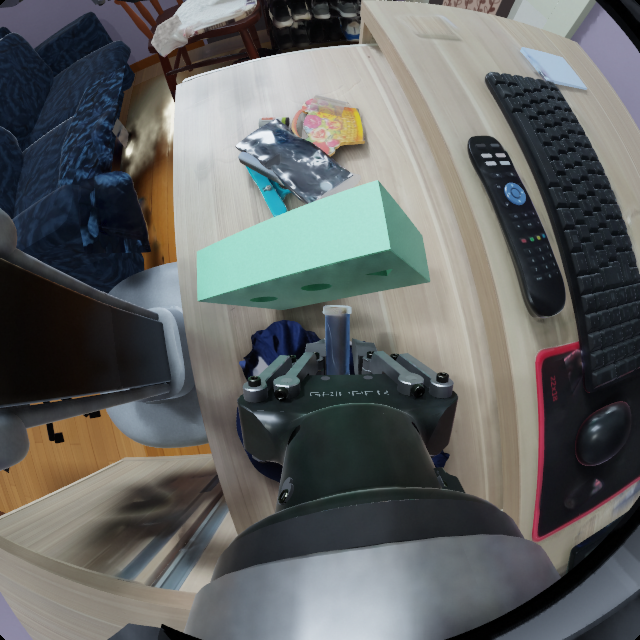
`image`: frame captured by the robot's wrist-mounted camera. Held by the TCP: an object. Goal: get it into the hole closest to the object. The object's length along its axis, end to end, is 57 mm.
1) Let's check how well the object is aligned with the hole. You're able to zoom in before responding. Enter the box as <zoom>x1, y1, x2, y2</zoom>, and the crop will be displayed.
<zoom>240, 240, 410, 410</zoom>
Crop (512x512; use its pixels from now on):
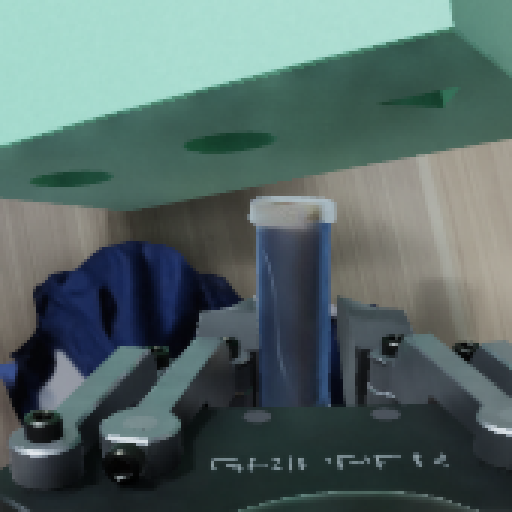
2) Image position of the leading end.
(292, 199)
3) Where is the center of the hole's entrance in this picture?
(229, 142)
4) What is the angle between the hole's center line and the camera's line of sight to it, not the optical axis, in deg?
78.1°
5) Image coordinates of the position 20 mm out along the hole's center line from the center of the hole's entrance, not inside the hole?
(237, 222)
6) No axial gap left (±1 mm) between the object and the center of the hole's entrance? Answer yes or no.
No
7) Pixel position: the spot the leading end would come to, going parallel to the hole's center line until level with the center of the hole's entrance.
(285, 132)
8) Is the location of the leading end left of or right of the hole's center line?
Right
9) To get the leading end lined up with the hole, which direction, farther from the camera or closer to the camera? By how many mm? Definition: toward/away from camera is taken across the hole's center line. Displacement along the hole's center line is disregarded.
Unclear from this view: somewhere between 2.0 mm farther and 17.0 mm farther. I'd look again from closer, or from another side.
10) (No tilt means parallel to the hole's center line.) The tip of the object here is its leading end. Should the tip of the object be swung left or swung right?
It should be swung left.
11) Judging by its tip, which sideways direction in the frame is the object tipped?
Right
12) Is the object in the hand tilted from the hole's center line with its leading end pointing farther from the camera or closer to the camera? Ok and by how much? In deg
Closer, 12.1°
